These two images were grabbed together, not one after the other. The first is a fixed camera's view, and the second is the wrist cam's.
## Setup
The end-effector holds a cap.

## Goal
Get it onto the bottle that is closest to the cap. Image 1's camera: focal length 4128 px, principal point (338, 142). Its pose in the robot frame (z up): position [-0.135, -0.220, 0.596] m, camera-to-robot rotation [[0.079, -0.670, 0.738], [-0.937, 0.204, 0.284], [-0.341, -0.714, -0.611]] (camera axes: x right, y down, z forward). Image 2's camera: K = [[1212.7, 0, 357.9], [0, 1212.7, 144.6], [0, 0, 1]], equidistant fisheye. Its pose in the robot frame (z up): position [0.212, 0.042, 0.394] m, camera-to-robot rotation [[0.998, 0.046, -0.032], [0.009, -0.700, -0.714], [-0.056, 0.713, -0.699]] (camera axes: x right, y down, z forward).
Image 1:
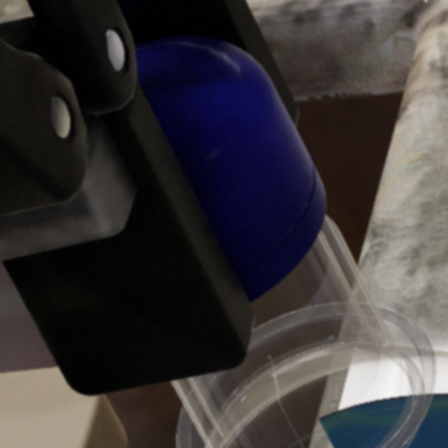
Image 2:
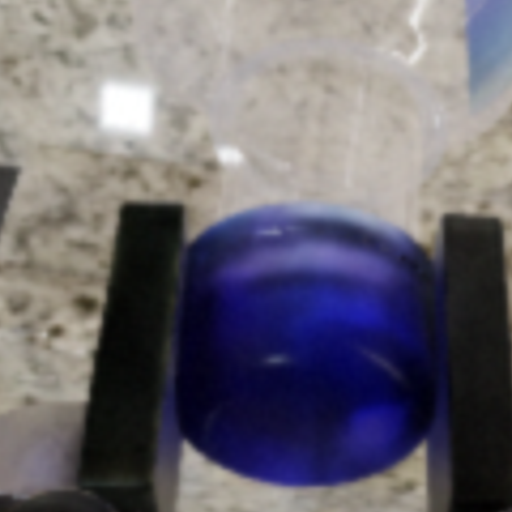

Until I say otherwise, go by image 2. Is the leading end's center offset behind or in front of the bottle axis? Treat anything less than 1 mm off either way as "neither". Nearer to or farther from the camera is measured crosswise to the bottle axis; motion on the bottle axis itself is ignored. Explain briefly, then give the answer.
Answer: Image 2: leading end at (307, 287), bottle at (315, 251)
Image 1: leading end at (200, 240), bottle at (240, 279)
Let g be the gap along the axis, d the offset away from image 2's camera, and s the offset to the right in image 2
s ≈ -0.5 mm
In image 2 it looks 4.3 mm out along the axis: 0.78 g + 0.63 d = 4.3
In image 1 it looks 5.9 mm out along the axis: 0.78 g - 0.3 d + 0.55 s = 5.9
Solving: g = 7.1 mm, d = -2.0 mm
Final answer: In front

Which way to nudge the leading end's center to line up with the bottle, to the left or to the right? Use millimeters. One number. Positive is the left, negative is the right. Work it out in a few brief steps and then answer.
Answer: Leading end at (307, 287), bottle at (315, 251)
Gap along the axis ≈ 7.2 mm
Pushed straight on, it lands at (312, 240)
Its miss has a component of 4.5 px to the left
Scale that way ≈ 8.22 px/mm
Offset = 4.5 / 8.22 = 0.5 mm
Final answer: -0.5
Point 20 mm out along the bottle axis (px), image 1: (177, 154)
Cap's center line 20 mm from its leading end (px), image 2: (302, 433)
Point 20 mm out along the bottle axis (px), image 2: (301, 388)
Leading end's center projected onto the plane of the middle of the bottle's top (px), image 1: (223, 284)

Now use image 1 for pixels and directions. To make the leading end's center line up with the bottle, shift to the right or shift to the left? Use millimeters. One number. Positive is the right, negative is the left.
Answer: 2.1

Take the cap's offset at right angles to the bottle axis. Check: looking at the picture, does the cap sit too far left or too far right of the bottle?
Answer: Too far left
